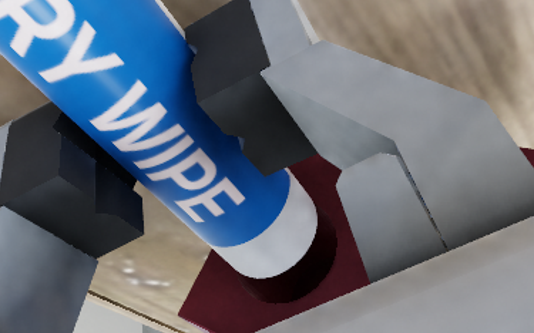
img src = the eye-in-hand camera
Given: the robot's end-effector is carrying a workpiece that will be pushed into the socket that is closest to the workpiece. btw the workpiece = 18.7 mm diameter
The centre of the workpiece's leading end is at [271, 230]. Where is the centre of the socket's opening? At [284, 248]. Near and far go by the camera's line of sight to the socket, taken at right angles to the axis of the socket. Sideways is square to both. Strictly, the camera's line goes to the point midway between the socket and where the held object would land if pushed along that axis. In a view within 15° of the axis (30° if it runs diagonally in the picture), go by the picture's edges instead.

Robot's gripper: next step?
Tilt the workpiece's rear end 4 deg to the near side, pivoting on its leading end. Then push it straight in.
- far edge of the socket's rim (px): [254, 216]
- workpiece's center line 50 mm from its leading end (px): [94, 35]
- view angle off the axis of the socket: 34 deg
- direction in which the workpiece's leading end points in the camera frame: [0.46, 0.64, 0.61]
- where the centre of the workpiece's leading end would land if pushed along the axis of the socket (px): [285, 246]
